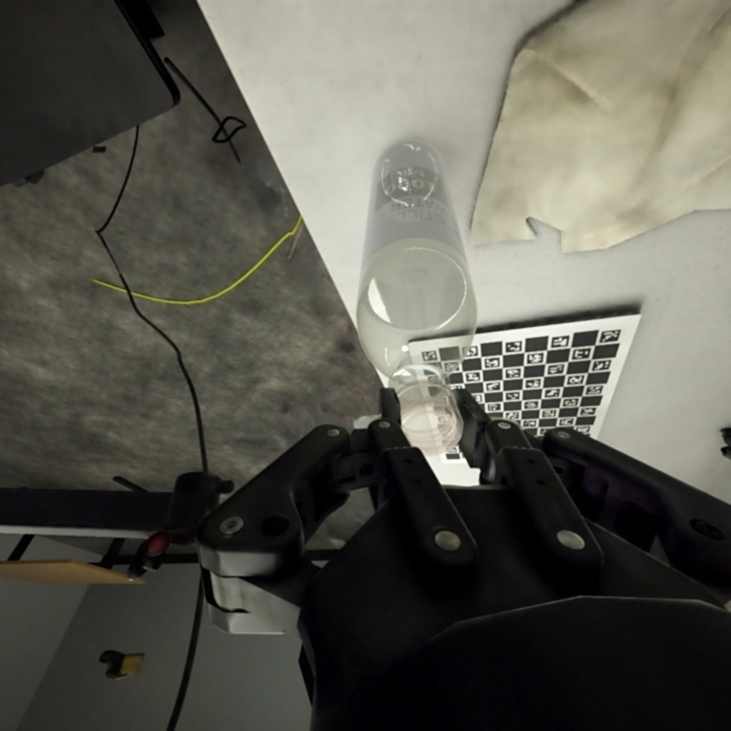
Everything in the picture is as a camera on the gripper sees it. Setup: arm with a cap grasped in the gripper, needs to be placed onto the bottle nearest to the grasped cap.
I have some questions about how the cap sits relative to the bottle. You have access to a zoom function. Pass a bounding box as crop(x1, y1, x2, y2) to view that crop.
crop(360, 350, 470, 460)
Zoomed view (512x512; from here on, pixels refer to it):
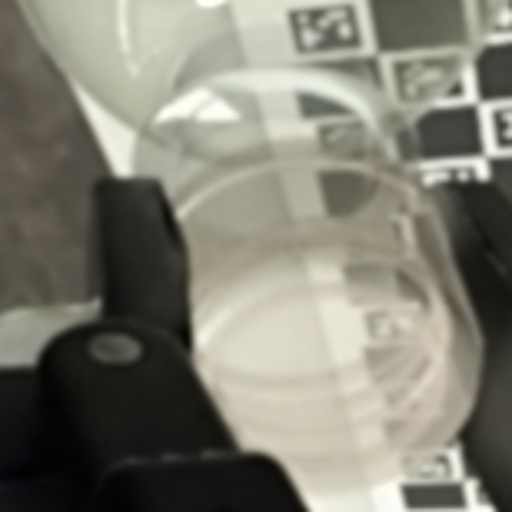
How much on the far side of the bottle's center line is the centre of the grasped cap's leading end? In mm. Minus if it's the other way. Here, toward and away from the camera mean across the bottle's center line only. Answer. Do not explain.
-1
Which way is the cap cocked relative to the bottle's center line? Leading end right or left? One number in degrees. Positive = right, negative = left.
-6.1
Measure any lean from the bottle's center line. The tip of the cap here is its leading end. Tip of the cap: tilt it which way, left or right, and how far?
6.1° to the right
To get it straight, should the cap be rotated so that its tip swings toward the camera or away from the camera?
Toward the camera
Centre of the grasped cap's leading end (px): (293, 261)
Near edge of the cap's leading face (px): (282, 138)
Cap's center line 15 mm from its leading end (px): (316, 359)
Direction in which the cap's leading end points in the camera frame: [-0.01, -0.52, 0.85]
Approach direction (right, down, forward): [0.06, -0.75, 0.66]
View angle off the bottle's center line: 52.1°
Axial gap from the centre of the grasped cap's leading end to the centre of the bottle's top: 11 mm
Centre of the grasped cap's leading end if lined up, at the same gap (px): (279, 265)
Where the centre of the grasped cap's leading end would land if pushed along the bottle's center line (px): (288, 176)
